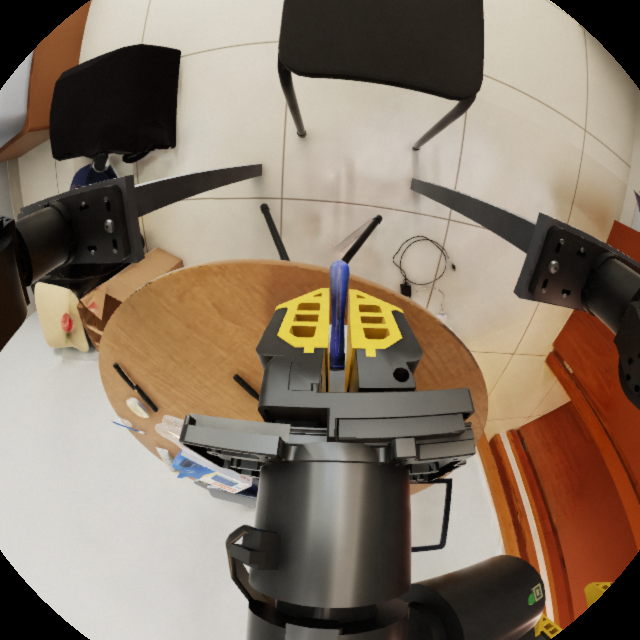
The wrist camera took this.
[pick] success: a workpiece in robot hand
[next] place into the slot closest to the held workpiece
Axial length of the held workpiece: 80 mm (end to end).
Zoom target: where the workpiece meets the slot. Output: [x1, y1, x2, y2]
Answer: [290, 330, 390, 430]
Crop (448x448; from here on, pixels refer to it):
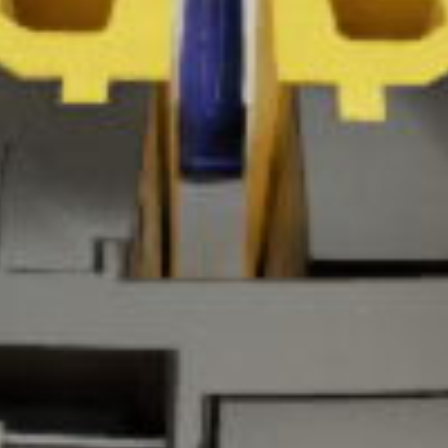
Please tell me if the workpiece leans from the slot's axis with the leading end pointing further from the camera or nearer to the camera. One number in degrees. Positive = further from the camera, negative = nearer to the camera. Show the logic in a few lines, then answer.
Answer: If it were straight, the workpiece would be seen about 46° from end-on
It's seen about 44° from end-on
Its back end leans 46 - 44 = 2° nearer to the camera, so its leading end points further from the camera
So: 2
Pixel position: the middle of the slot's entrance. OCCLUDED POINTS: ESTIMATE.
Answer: [204, 171]
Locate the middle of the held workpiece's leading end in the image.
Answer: [207, 170]
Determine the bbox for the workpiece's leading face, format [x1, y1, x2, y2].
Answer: [171, 162, 243, 178]
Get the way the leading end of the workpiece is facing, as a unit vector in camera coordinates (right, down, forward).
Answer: [0.01, 0.81, 0.58]
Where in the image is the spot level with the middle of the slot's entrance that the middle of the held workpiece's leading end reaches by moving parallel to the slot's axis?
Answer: [207, 171]
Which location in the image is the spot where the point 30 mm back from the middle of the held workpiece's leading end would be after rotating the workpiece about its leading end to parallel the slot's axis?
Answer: [215, 17]
